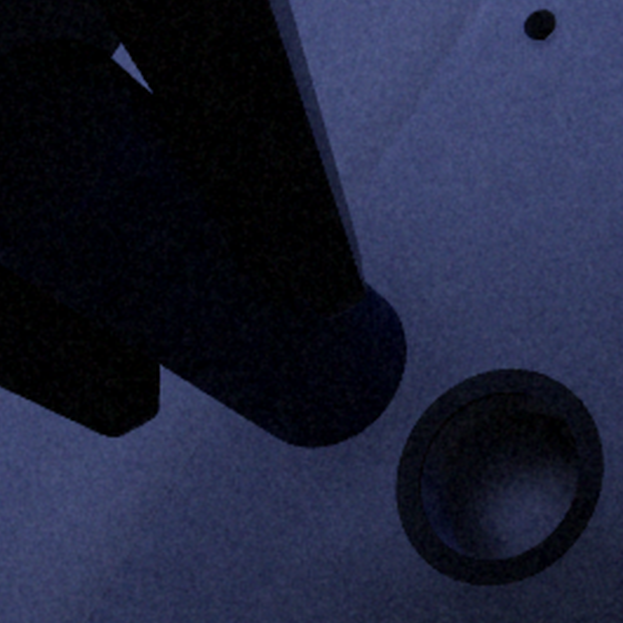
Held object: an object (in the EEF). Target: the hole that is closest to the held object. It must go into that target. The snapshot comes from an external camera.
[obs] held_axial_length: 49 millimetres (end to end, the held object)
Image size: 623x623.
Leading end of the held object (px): [328, 365]
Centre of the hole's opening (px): [498, 474]
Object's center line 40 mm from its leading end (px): [95, 191]
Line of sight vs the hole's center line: 26°
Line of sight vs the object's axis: 32°
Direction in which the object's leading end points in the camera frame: [0.26, 0.42, 0.87]
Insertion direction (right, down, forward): [0.27, 0.40, 0.88]
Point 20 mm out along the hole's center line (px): [420, 419]
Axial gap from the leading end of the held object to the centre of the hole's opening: 19.8 mm
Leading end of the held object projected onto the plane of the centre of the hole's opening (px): [411, 423]
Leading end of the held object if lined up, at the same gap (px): [421, 420]
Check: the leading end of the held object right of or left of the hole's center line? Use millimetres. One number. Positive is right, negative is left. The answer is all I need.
-9.7
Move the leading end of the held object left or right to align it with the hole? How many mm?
Right, 9.7 mm
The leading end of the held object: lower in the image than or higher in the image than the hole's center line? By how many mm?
Higher, 6.1 mm
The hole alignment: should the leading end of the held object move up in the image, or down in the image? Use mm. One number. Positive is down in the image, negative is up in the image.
+6.1
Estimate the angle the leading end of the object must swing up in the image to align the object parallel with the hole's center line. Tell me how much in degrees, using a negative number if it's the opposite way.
+1
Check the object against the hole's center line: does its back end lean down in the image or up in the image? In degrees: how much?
Up, 1°
